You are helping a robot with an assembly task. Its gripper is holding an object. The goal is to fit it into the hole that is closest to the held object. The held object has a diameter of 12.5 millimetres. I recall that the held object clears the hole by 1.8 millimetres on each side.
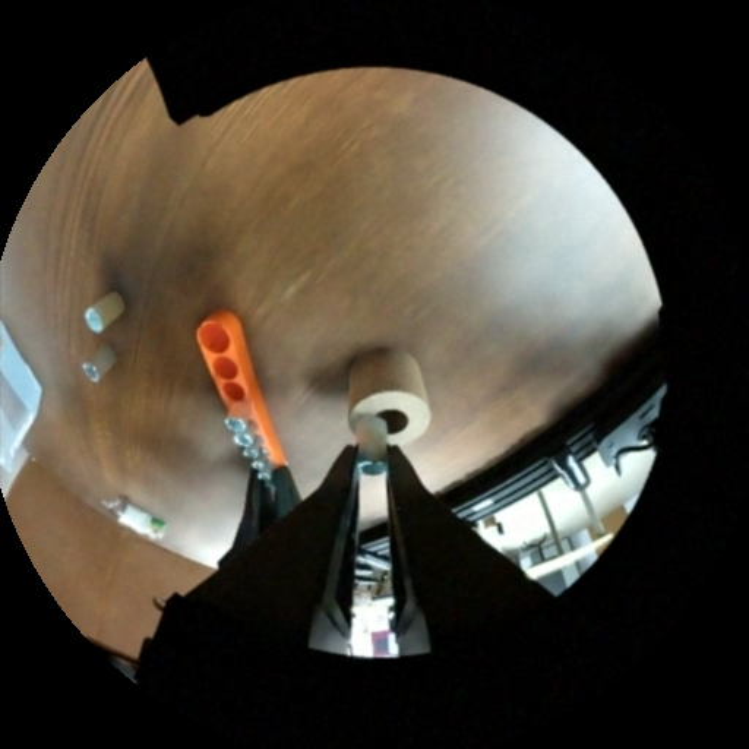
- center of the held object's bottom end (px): x=371, y=424
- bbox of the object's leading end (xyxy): [356, 415, 386, 433]
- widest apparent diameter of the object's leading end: 30 px
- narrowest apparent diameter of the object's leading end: 17 px
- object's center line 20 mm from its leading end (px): x=372, y=468
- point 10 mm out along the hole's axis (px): x=391, y=441
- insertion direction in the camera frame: [-0.03, -0.61, 0.79]
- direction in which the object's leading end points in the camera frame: [-0.03, -0.69, 0.72]
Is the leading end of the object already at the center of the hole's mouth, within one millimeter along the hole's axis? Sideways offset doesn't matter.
yes
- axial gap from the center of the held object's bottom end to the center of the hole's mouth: 0.9 mm
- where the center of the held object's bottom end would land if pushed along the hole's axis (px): x=371, y=423
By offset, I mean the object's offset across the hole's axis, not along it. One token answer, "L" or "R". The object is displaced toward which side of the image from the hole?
L
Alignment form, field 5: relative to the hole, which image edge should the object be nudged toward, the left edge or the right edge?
Right edge
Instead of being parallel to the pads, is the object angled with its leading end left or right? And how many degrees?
left, 1°
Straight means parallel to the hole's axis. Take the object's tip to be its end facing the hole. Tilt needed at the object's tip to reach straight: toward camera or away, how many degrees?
Away, 6°
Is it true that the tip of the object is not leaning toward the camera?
No
